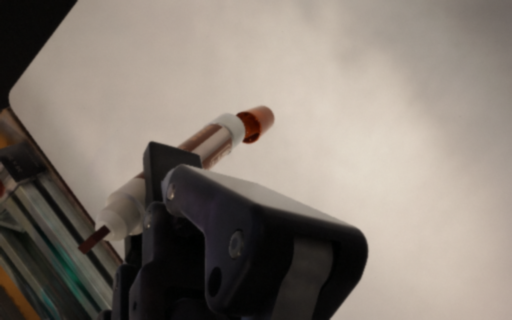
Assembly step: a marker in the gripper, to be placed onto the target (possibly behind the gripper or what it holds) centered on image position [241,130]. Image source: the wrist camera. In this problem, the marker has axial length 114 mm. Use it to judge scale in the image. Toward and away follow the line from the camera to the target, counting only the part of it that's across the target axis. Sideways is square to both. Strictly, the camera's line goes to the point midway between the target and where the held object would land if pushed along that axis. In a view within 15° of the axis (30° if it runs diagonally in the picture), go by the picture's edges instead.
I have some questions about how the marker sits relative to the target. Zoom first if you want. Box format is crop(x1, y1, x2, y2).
crop(180, 70, 280, 170)
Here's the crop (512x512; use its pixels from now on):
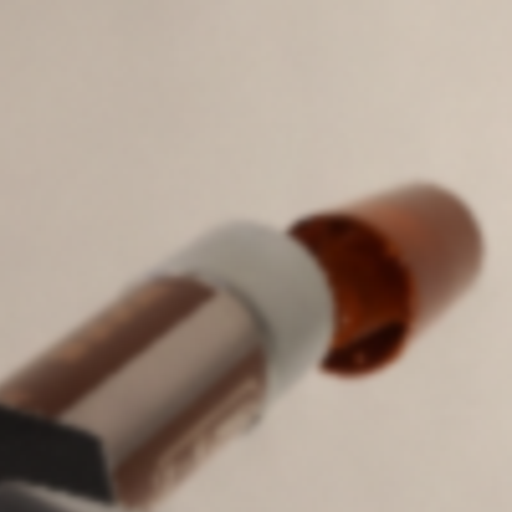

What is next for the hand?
Tilt the marker's rear end 5 deg up in the image and 2 deg away from the camera, pivoting on its leading end. Move the marker 4 mm down in the image. Then slide it straight on.
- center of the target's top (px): [316, 310]
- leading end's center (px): [252, 305]
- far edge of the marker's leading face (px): [186, 344]
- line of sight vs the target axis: 31 deg
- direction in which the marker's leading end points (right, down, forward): [0.34, -0.37, 0.87]
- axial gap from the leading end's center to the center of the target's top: 10 mm
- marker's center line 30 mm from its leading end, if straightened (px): [99, 392]
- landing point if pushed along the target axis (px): [297, 280]
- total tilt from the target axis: 5 deg
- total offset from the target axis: 4 mm
